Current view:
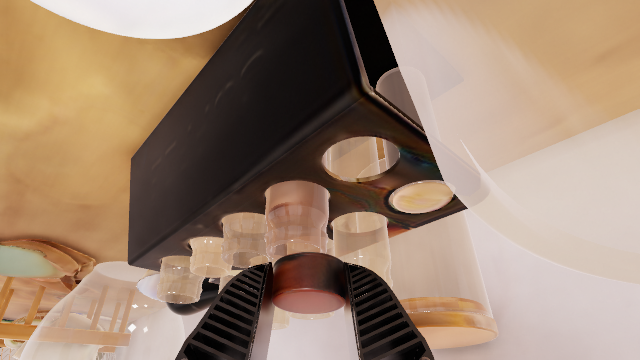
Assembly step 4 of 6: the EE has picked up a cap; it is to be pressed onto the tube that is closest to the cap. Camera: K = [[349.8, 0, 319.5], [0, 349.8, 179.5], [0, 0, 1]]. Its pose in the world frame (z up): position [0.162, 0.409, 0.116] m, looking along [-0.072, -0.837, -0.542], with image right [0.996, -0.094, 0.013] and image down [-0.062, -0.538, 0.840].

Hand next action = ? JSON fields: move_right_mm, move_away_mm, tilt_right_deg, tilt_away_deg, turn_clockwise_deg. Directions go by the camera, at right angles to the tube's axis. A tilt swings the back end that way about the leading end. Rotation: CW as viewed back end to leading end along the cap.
{"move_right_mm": -6.0, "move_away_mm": -1.8, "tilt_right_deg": 2, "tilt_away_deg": 5, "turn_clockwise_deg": 0}
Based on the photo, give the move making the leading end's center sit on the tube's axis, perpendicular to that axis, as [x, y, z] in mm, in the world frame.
[-5.7, 2.6, 0.0]
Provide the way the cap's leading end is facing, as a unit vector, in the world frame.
[0.02, -0.09, -1.00]
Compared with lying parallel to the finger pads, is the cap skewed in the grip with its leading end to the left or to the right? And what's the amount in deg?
Right, 1°
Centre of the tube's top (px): (296, 253)
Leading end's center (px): (310, 267)
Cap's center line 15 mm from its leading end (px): (308, 303)
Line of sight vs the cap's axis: 66°
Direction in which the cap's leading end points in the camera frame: [0.01, -0.79, 0.61]
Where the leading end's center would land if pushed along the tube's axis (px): (310, 255)
